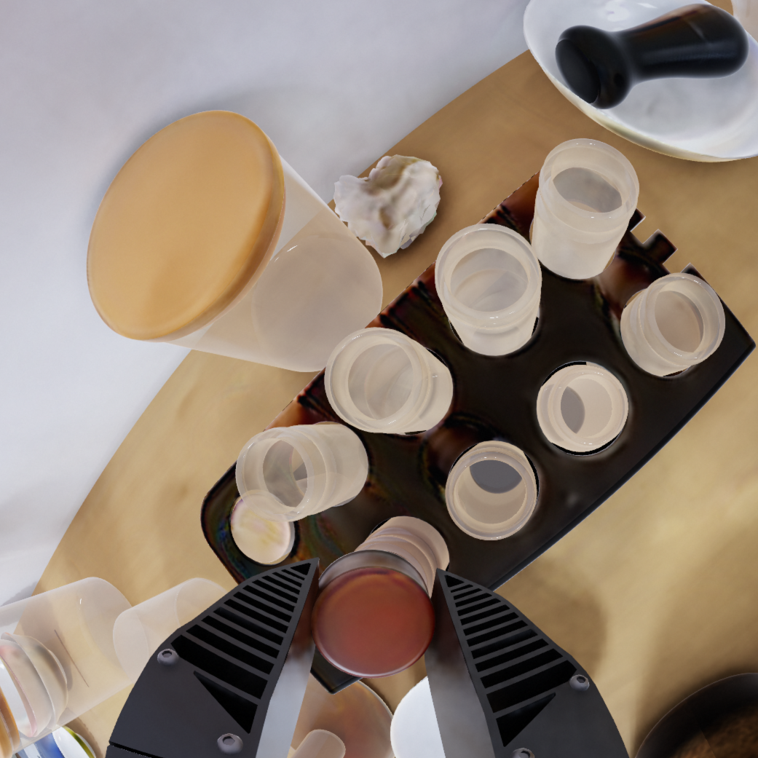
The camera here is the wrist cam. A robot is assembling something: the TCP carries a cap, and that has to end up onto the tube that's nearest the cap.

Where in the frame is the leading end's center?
(371, 604)
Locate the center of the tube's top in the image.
(383, 586)
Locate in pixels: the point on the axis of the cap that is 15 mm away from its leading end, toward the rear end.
(373, 626)
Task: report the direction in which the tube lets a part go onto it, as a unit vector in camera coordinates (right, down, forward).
[0.27, -0.04, 0.96]
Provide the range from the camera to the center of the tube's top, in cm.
13.0 cm
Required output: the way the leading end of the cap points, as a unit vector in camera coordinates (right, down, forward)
[-0.07, 0.01, 1.00]
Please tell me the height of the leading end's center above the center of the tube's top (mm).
13 mm
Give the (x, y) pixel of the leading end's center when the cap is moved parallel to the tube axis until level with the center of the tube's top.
(384, 587)
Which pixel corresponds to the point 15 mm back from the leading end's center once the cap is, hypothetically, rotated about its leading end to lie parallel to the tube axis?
(351, 628)
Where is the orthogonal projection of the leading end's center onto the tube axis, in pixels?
(370, 602)
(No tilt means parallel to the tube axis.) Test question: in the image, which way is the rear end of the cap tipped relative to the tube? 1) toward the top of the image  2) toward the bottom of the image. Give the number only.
1
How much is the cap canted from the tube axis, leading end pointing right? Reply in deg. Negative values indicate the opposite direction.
-19.4
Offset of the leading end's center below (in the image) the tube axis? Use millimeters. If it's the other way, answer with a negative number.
0
